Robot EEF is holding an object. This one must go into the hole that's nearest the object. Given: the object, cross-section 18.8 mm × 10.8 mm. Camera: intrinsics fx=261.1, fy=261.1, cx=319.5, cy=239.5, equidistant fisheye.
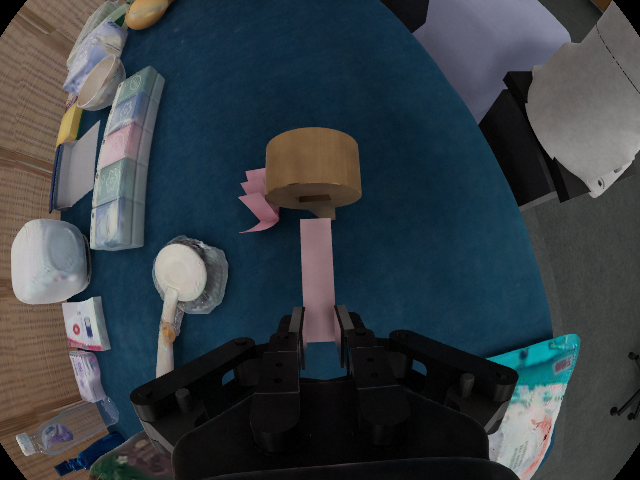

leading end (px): [315, 220]
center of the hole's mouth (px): [313, 198]
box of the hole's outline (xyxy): [293, 194, 331, 202]
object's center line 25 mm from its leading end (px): [317, 260]
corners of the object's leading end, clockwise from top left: [300, 219], [330, 218], [329, 222], [301, 223]
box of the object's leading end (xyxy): [300, 218, 330, 223]
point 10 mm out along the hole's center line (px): [313, 213]
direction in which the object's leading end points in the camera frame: [-0.05, -0.98, 0.19]
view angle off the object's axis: 75 deg
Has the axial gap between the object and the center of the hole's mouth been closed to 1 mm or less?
no
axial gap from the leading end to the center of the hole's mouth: 15.4 mm
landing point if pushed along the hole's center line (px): [314, 197]
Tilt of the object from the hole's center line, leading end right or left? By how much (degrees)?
1 deg left
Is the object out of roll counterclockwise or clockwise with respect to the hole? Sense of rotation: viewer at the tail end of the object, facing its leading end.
clockwise
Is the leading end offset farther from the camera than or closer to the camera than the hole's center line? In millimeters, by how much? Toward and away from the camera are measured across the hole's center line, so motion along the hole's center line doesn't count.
Can't tell exactly from this view: probably between 10.0 mm closer and 0.0 mm. I'd look again from closer, or from another side.
